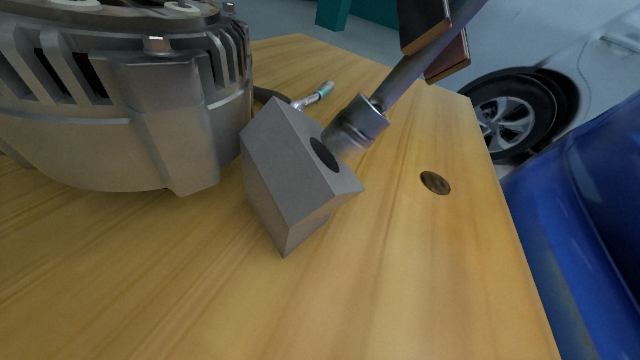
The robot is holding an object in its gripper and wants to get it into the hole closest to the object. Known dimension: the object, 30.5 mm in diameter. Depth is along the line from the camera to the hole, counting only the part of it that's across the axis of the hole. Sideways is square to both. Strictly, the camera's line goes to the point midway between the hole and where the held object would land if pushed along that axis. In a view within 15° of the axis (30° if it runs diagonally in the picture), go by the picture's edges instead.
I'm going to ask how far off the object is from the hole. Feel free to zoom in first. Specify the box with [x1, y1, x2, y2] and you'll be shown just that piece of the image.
[260, 0, 490, 230]
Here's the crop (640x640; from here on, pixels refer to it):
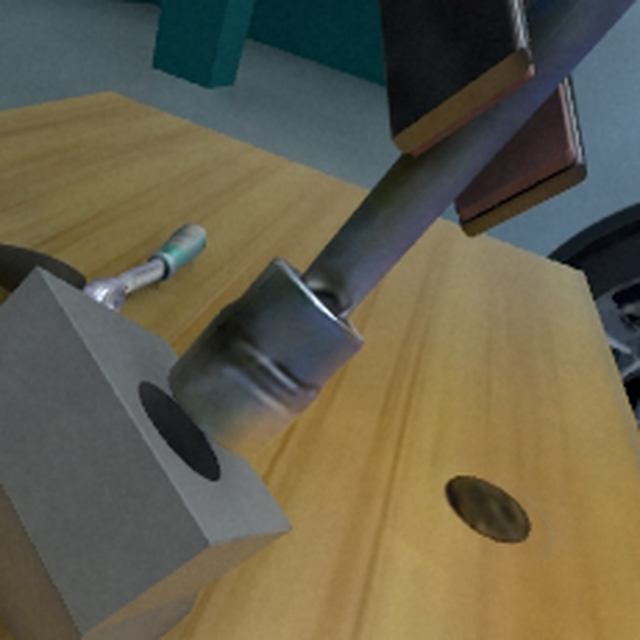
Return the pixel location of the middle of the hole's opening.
(181, 430)
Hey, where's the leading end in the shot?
(213, 412)
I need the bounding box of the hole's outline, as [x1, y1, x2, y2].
[137, 381, 221, 481]
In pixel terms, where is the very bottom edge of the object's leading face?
(257, 455)
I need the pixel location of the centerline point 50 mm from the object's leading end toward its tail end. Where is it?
(373, 245)
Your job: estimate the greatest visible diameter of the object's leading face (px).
122 px
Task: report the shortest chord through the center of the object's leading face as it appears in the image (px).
40 px
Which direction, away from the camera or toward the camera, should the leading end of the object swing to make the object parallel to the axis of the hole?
toward
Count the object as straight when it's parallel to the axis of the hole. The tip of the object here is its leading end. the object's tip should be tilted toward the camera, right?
yes
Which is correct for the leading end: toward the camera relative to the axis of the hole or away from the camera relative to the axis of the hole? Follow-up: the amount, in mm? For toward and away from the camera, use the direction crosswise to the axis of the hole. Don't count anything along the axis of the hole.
Unclear from this view: probably between 1.0 mm toward and 10.0 mm away. A closer look or another angle would help.
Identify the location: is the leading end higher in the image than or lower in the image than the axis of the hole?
lower
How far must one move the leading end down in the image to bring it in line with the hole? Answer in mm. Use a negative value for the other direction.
-1.7
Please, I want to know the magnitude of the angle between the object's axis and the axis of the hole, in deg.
10°
